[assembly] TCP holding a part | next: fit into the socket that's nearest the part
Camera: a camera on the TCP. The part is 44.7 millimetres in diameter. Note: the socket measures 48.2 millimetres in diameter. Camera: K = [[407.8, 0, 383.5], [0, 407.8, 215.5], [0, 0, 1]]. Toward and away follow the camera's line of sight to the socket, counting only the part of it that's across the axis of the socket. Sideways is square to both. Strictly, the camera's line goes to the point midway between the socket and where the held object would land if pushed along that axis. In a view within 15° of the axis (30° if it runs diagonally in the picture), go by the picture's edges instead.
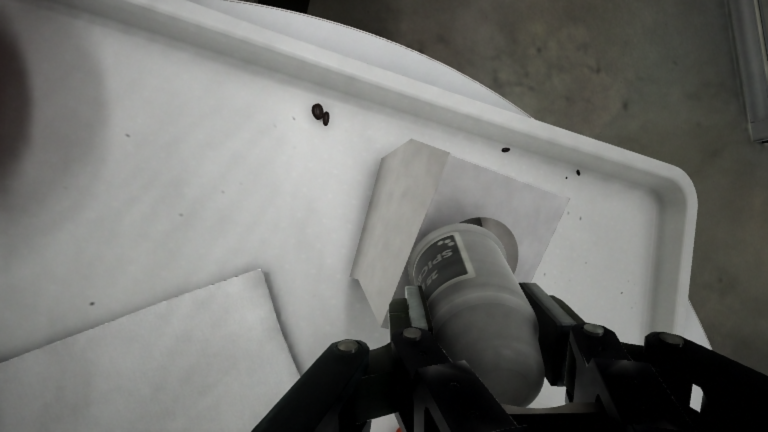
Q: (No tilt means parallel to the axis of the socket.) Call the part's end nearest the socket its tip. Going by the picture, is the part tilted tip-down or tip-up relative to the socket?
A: tip-up
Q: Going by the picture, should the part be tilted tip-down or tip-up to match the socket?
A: tip-down
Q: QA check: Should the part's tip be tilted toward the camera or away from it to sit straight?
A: The tip should be tilted 5.8° toward the camera.
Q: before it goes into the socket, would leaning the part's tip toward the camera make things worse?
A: no
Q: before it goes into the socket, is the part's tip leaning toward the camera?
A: no
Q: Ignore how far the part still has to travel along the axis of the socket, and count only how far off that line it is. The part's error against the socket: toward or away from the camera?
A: Toward
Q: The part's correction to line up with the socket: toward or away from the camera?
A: Away
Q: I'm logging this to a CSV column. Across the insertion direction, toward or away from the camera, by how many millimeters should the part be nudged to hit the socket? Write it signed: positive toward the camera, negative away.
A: -12
